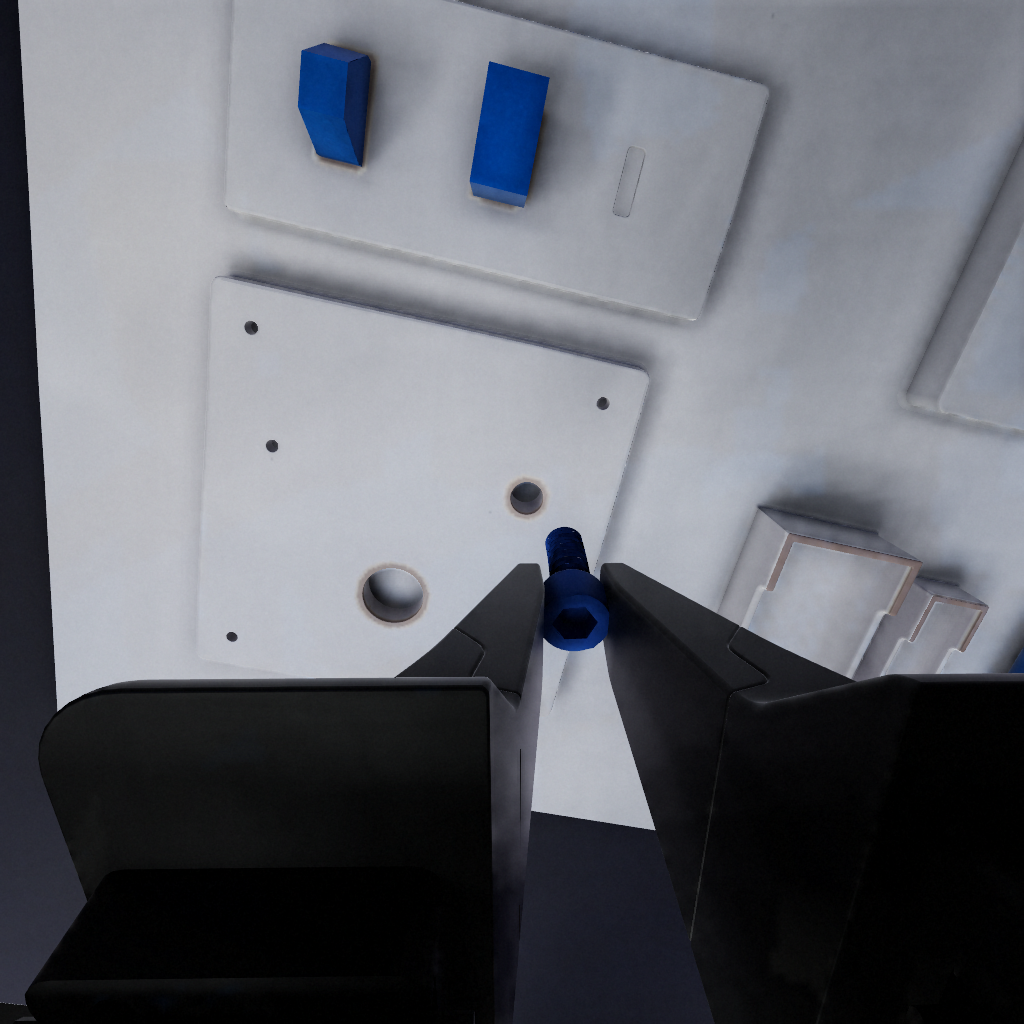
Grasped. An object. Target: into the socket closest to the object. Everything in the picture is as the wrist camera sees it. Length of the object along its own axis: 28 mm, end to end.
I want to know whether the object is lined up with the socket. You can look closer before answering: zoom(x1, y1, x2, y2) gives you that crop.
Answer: zoom(480, 450, 690, 660)
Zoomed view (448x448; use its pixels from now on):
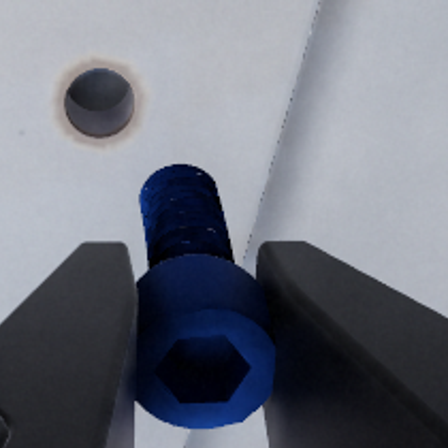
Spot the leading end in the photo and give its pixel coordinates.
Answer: (178, 195)
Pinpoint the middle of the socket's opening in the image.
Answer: (99, 103)
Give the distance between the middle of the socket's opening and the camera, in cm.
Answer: 16.2 cm
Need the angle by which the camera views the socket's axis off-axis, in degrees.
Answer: 19.2
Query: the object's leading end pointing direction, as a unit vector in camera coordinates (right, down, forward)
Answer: [0.01, -0.45, 0.89]
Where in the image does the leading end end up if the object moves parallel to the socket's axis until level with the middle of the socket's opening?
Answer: (152, 81)
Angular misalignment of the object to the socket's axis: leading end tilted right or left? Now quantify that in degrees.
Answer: 2.0 deg right
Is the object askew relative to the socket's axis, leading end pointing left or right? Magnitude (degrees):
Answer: 2.0 deg right
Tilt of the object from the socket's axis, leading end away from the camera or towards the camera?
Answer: towards
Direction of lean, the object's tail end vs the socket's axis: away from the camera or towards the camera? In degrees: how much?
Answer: 6.4 deg away
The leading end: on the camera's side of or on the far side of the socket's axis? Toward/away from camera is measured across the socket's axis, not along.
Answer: camera's side
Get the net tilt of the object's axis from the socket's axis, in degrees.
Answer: 6.7
